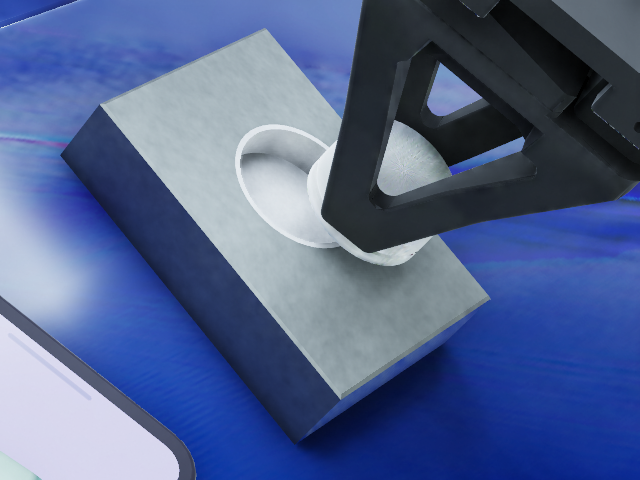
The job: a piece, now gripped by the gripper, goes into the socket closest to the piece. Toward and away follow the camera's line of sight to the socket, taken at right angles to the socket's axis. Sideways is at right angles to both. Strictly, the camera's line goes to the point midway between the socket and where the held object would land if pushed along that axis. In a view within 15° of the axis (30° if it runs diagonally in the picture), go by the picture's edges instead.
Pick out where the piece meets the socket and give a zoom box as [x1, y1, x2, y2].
[120, 50, 500, 430]
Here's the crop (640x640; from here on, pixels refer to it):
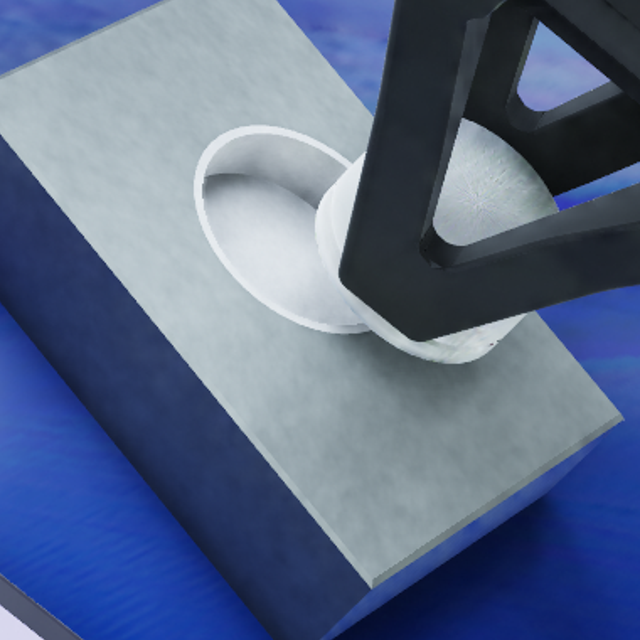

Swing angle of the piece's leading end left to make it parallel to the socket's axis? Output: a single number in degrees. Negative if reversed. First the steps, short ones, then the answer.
Leading end at (411, 268)
10 mm back along its center line: (452, 226)
If it were straight, that would be at (450, 226)
The difference has a component of 1.3 px right
At about 7.46 px/mm, that's 1.3 / 7.46 = 0.2 mm
Its back end leans asin(0.2 / 10) = 1° that way, so its leading end points left
Answer: -1

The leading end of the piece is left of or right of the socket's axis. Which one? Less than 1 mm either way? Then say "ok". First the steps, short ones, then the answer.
Leading end at (411, 268), socket at (303, 228)
Gap along the axis ≈ 4.9 mm
Pushed straight in, it lands at (392, 288)
Its miss has a component of 105.6 px right
Scale that way ≈ 7.35 px/mm
Offset = 105.6 / 7.35 = 14.4 mm
Answer: Right

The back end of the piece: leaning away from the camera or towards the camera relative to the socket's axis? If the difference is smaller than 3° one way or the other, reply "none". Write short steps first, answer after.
If it were straight, the piece would be seen about 50° from end-on
It's seen about 51° from end-on
Its back end leans 51 - 50 = 1° away from the camera, so its leading end points towards the camera
Answer: none

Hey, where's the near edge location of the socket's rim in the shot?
(250, 284)

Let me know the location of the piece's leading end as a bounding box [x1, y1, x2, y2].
[315, 174, 504, 363]

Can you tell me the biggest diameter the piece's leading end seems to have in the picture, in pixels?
227 px

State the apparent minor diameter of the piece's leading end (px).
141 px

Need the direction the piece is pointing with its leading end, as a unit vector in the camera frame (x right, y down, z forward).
[-0.54, 0.55, 0.64]

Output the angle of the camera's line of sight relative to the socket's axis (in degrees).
49°

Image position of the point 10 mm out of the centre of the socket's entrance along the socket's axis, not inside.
(341, 186)

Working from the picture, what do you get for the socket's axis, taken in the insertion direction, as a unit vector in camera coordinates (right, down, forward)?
[-0.51, 0.55, 0.66]

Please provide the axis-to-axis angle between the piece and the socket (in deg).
2°
